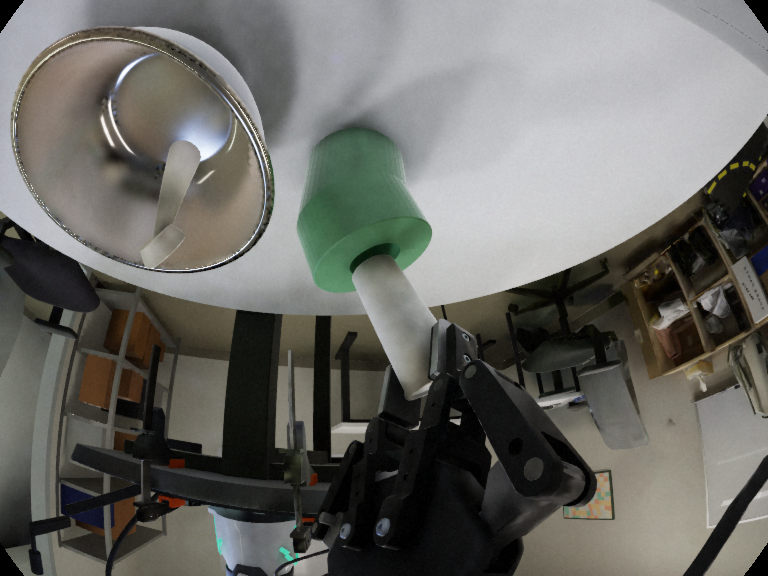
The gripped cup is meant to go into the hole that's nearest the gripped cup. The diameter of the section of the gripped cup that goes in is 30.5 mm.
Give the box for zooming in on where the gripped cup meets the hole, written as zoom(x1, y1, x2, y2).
zoom(270, 210, 480, 420)
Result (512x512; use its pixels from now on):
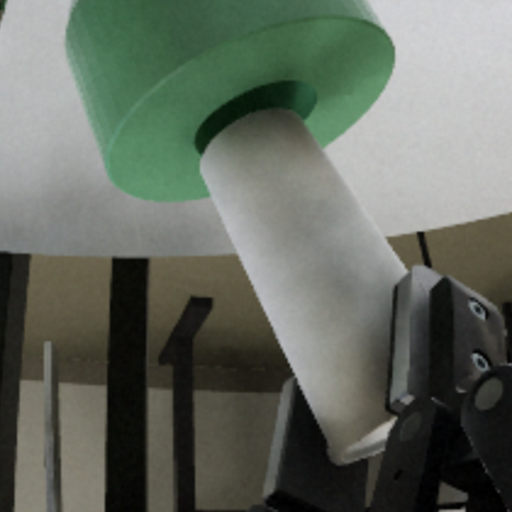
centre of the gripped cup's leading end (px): (251, 147)
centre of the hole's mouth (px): (256, 121)
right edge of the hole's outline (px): (317, 92)
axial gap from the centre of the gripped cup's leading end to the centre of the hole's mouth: 6.2 mm
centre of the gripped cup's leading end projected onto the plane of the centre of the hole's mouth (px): (242, 126)
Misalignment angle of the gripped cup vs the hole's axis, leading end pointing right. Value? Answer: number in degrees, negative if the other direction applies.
-4
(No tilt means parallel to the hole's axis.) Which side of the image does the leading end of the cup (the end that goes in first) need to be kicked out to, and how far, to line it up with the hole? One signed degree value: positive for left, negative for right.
-4°
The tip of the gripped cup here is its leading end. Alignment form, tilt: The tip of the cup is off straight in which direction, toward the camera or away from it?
The tip is off straight by 8° away from the camera.
